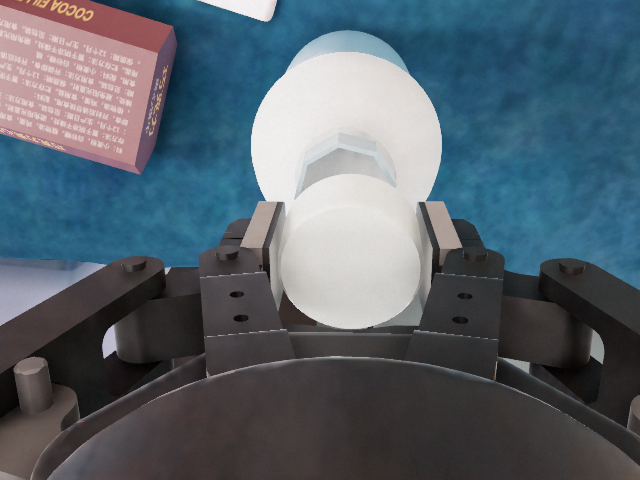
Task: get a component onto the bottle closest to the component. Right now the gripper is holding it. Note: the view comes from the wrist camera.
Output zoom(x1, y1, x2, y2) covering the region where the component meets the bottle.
zoom(220, 130, 460, 370)
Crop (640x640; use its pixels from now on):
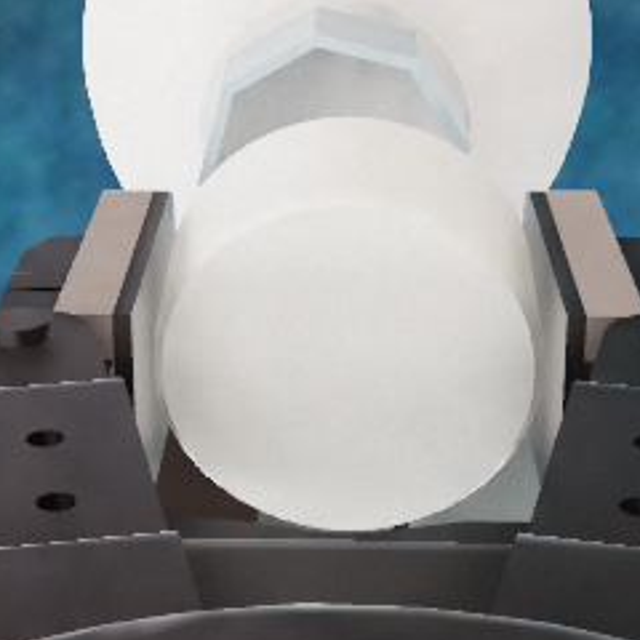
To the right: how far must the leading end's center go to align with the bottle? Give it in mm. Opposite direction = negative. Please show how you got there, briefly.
Leading end at [350, 285], bottle at [334, 166]
Gap along the axis ≈ 26.5 mm
Pushed straight on, it lands at [349, 201]
Its miss has a component of 15.8 px to the right
Scale that way ≈ 8.97 px/mm
Offset = 15.8 / 8.97 = 1.8 mm
So: -1.8
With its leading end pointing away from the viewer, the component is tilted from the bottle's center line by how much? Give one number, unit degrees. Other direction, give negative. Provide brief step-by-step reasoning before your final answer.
If it were straight, the component would be seen about 21° from end-on
It's seen about 27° from end-on
Its tail end leans 27 - 21 = 6° away from the viewer, so its leading end points toward the viewer
So: -6
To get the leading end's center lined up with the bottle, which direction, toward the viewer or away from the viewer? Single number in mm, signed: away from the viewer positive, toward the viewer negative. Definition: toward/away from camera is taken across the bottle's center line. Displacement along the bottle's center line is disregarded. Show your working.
Leading end at [350, 285], bottle at [334, 166]
Gap along the axis ≈ 26.5 mm
Pushed straight on, it lands at [349, 201]
Its miss has a component of 35.1 px away from the viewer
Scale that way ≈ 8.55 px/mm
Offset = 35.1 / 8.55 = 4.1 mm
So: -4.1
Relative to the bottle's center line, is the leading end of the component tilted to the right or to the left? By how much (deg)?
right, 1 degree
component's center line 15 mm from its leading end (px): [347, 360]
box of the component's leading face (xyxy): [169, 116, 532, 440]
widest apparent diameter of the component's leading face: 364 px
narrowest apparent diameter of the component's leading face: 322 px
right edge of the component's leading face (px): [532, 288]
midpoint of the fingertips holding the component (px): [347, 303]
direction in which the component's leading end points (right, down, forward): [0.06, -0.46, 0.89]
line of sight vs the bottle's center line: 17 degrees
